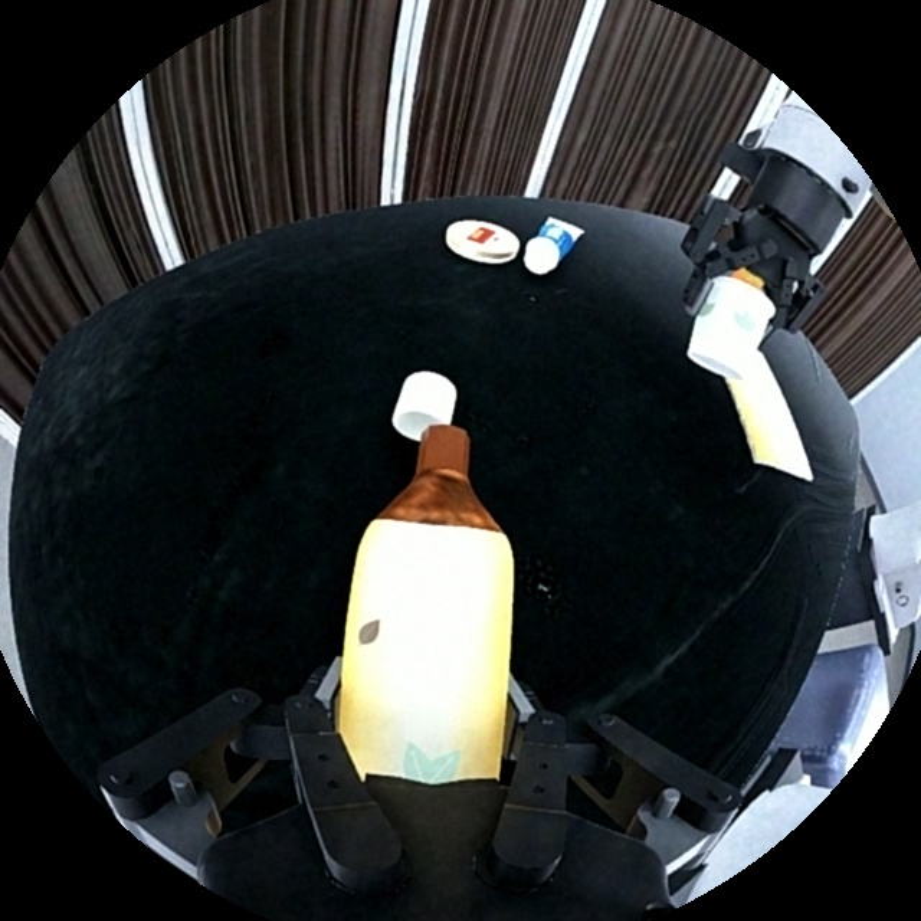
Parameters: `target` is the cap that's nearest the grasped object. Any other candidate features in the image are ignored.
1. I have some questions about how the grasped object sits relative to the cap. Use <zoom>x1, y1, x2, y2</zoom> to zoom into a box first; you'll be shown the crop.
<zoom>340, 390, 600, 650</zoom>
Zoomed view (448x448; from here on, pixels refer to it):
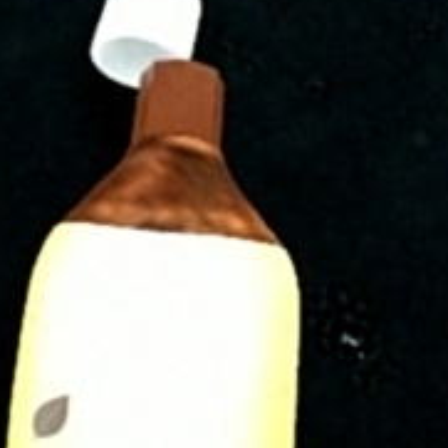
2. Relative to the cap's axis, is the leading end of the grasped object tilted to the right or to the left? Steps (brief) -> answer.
Leading end at [182, 80]
50 mm back along its center line: [164, 257]
If it were straight, that would be at [145, 252]
The difference has a component of 20.5 px to the right
At about 4.09 px/mm, that's 20.5 / 4.09 = 5.0 mm
Its rear end leans asin(5.0 / 50) = 6° that way, so its leading end points to the left
Final answer: left
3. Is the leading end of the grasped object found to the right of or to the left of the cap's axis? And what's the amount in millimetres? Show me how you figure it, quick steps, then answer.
Leading end at [182, 80], cap at [138, 62]
Gap along the axis ≈ 7.0 mm
Pushed straight in, it lands at [187, 59]
Its miss has a component of 46.7 px to the right
Scale that way ≈ 3.45 px/mm
Offset = 46.7 / 3.45 = 13.5 mm
Final answer: 13.5 mm right
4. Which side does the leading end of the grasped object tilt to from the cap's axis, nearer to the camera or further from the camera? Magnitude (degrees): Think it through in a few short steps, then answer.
If it were straight, the grasped object would be seen about 58° from end-on
It's seen about 61° from end-on
Its rear end leans 61 - 58 = 3° further from the camera, so its leading end points nearer to the camera
Final answer: 3° nearer
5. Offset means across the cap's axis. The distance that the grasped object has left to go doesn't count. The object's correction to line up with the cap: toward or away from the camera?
Away
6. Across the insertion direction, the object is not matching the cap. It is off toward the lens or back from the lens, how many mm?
Toward the lens, 7.6 mm.
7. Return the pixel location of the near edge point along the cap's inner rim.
[142, 38]
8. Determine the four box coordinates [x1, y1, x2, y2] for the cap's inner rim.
[97, 36, 179, 86]
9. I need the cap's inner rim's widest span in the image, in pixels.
83
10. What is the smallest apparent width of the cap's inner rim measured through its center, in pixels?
45
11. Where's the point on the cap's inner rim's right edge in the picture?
[179, 72]
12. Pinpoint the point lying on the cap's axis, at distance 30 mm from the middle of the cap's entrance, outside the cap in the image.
[114, 153]
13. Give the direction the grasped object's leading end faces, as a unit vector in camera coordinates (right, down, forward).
[0.07, -0.90, 0.43]
